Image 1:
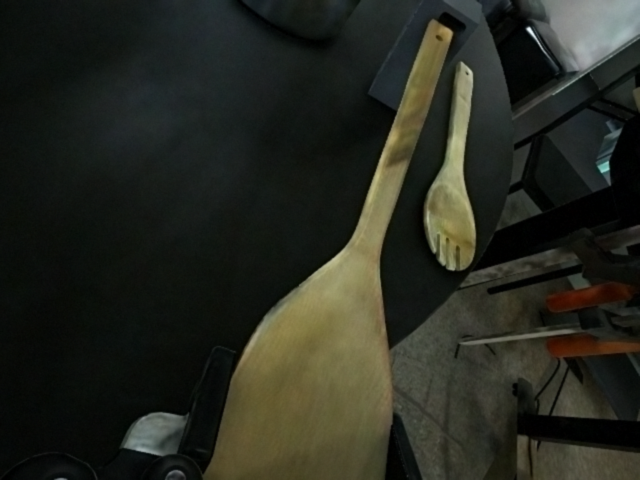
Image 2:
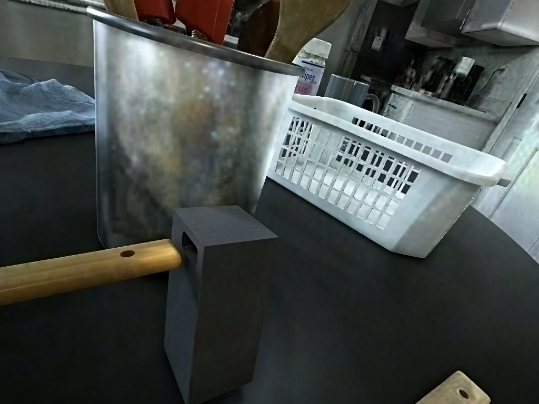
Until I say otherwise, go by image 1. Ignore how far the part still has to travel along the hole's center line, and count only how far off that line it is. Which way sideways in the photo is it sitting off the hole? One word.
left

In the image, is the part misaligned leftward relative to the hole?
Yes

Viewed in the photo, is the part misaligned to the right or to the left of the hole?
Left

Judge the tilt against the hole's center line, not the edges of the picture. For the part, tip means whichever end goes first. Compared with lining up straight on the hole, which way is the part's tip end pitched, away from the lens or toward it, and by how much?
Toward the lens, 4°

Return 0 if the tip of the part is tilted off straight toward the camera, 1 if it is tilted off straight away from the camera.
0

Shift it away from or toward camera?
Toward
